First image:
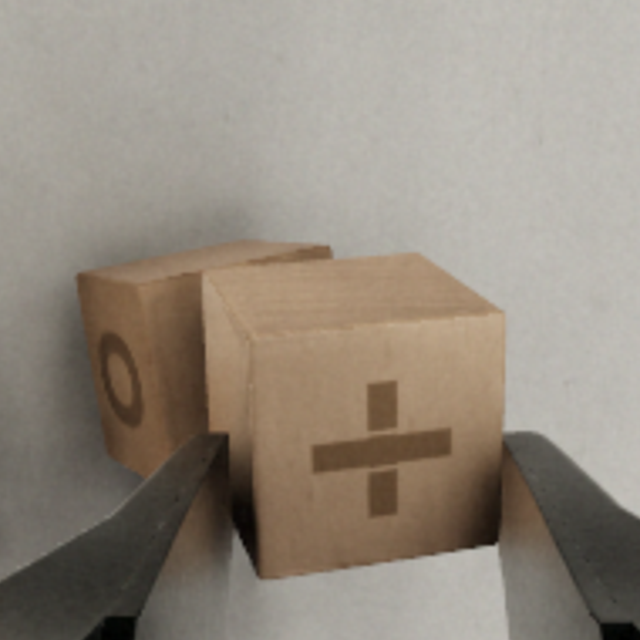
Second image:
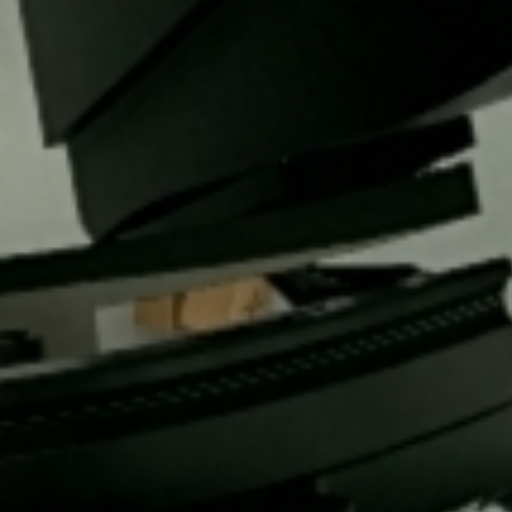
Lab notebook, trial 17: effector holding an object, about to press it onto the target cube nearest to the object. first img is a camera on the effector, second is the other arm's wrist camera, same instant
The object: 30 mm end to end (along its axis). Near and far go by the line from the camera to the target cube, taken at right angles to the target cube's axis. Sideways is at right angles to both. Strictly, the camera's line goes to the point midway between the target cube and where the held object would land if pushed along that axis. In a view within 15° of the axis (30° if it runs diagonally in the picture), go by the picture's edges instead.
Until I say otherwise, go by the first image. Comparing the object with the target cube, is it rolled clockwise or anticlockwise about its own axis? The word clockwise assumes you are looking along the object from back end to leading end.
clockwise
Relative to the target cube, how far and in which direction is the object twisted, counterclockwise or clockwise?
It's twisted 4° clockwise.
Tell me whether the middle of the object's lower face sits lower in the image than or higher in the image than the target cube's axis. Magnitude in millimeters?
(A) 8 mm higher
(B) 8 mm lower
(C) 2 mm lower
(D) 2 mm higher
D
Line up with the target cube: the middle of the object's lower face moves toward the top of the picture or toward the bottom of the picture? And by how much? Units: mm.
down, 2 mm
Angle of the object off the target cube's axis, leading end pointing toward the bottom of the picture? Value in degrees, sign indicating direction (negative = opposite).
-14
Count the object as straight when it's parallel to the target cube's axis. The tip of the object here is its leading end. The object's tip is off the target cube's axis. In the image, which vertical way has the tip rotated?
Up
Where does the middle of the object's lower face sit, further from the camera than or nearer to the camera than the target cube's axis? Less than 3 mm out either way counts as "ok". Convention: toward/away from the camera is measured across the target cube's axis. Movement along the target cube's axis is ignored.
further
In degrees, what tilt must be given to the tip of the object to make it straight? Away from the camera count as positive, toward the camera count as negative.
-10°
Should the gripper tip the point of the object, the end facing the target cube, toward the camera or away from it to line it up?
Toward the camera
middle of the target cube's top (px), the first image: (255, 368)
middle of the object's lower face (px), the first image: (315, 366)
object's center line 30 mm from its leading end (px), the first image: (383, 450)
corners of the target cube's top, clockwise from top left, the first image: (136, 283), (334, 242), (363, 445), (174, 500)
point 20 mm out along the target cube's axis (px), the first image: (324, 387)
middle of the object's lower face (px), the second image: (205, 288)
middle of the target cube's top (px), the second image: (194, 296)
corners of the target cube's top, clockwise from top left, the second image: (169, 272), (217, 261), (217, 319), (169, 332)
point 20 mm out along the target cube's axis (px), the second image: (220, 299)
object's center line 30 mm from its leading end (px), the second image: (252, 306)
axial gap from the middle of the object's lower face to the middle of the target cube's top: 9 mm
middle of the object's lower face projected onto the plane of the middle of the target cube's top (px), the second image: (193, 287)
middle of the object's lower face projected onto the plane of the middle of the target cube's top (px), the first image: (285, 358)
